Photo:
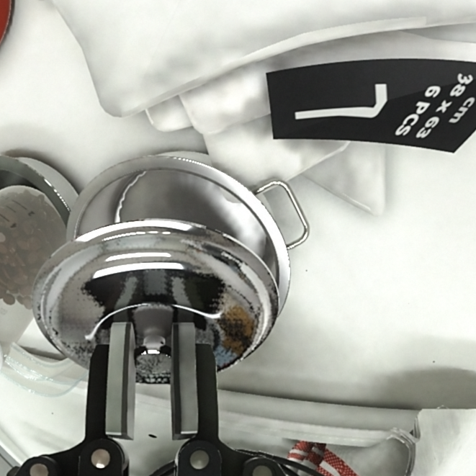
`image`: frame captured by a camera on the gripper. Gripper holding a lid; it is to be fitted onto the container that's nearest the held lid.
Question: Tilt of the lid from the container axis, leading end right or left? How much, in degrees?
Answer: 20° left
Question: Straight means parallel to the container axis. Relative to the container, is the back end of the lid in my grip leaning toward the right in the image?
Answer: Yes
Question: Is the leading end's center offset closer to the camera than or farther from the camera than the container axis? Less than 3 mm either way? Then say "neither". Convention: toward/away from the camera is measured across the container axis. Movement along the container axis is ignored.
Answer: Farther
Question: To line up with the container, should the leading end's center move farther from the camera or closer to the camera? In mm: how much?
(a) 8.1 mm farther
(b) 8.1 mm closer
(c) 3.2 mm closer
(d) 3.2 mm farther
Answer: b
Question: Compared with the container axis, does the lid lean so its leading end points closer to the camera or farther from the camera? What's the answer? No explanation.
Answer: Closer
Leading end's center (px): (154, 322)
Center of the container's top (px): (168, 274)
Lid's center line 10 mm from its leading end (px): (154, 343)
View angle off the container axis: 38°
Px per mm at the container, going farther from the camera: 1.9
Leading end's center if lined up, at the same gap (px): (151, 304)
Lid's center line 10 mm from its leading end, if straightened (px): (145, 340)
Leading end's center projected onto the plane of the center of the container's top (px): (170, 291)
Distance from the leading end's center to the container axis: 9.1 mm
